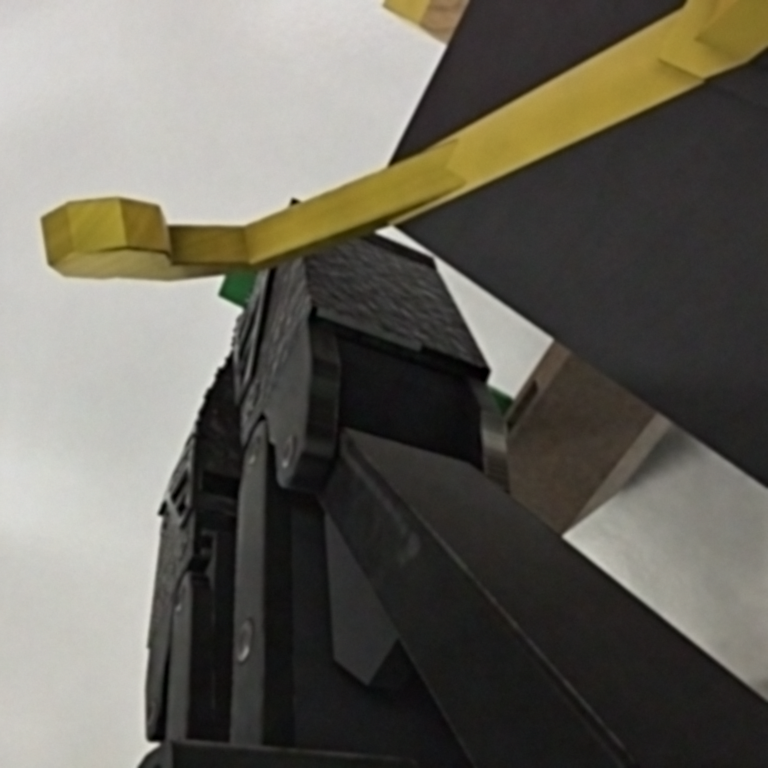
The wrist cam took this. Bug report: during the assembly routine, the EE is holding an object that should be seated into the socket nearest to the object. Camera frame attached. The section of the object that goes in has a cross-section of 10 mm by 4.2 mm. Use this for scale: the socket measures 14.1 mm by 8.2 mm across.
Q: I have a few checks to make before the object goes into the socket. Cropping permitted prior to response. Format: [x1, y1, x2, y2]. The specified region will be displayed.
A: [440, 350, 560, 470]
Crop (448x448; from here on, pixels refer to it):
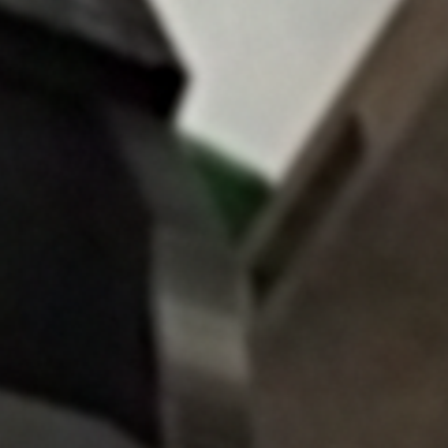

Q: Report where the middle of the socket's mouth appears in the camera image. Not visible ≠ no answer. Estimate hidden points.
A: (304, 212)

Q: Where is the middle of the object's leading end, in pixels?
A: (237, 242)

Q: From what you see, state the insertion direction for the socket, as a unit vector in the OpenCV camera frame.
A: [0.88, 0.47, 0.09]

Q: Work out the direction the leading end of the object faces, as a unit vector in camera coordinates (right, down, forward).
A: [0.89, 0.45, 0.09]

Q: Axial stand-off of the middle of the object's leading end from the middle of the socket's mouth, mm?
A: 1.6 mm

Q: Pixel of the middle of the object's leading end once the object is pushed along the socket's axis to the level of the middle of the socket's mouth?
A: (258, 253)

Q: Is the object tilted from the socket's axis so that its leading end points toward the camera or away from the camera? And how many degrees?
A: 1° away

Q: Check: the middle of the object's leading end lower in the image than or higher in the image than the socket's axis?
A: Lower

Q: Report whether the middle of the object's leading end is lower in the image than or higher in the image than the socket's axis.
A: Lower

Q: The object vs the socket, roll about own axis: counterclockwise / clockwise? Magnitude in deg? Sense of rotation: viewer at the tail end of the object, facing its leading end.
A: 5° clockwise

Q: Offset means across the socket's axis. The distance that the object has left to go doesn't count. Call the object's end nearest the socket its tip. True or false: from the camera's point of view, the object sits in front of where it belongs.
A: False

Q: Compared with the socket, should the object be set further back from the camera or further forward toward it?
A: Further forward

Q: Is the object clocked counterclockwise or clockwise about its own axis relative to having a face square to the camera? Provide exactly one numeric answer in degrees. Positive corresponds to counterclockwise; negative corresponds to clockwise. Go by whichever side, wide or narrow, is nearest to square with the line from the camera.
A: -24
